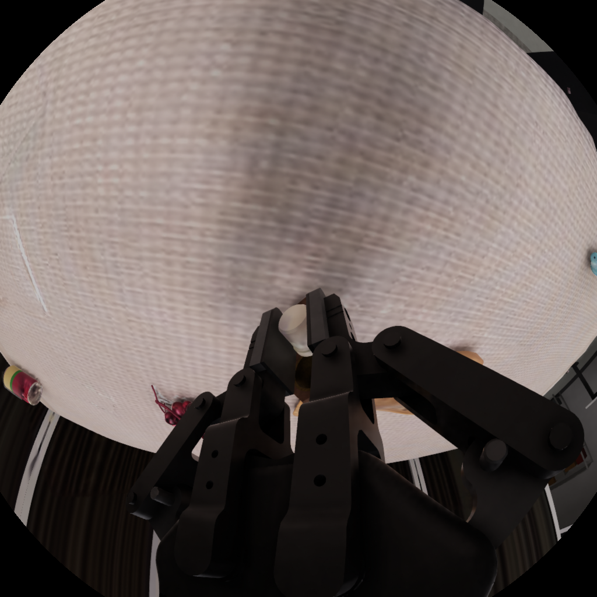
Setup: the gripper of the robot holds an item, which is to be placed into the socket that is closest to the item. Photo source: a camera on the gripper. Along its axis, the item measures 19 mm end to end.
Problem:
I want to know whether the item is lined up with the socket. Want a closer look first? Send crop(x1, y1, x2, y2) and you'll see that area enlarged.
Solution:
crop(250, 300, 400, 450)
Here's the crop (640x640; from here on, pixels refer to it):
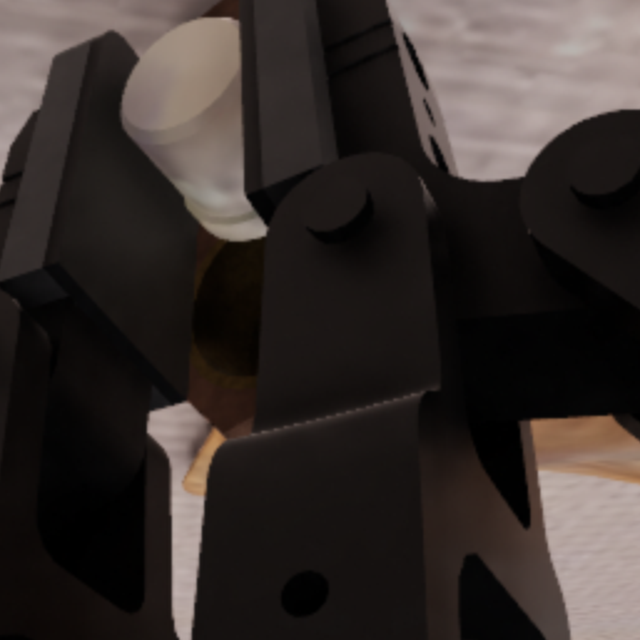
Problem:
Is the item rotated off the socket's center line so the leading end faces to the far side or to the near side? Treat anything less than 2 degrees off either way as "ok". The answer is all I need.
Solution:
far side
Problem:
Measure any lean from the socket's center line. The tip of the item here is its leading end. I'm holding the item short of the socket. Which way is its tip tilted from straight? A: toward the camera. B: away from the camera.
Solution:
B
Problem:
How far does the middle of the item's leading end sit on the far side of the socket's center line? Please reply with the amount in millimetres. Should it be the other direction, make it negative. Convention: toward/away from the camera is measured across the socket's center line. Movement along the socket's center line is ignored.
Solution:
-2.0
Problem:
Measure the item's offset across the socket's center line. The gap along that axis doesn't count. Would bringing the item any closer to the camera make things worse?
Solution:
Yes
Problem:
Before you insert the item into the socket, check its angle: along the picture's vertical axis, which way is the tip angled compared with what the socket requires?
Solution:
Down
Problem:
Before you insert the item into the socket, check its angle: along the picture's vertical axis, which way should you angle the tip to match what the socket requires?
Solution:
Up
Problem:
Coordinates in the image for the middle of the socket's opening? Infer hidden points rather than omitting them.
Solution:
(260, 292)
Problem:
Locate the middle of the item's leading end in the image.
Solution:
(263, 176)
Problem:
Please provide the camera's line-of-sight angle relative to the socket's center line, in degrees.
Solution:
49 degrees
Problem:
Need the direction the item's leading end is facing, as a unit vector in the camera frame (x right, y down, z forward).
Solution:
[0.48, 0.69, 0.55]
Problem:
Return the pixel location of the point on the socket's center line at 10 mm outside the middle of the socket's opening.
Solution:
(206, 255)
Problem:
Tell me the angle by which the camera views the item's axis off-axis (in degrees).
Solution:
47 degrees
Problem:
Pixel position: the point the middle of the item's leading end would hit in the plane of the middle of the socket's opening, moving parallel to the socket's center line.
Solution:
(324, 224)
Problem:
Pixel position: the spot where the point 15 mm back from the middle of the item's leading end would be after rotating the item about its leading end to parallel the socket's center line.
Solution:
(173, 106)
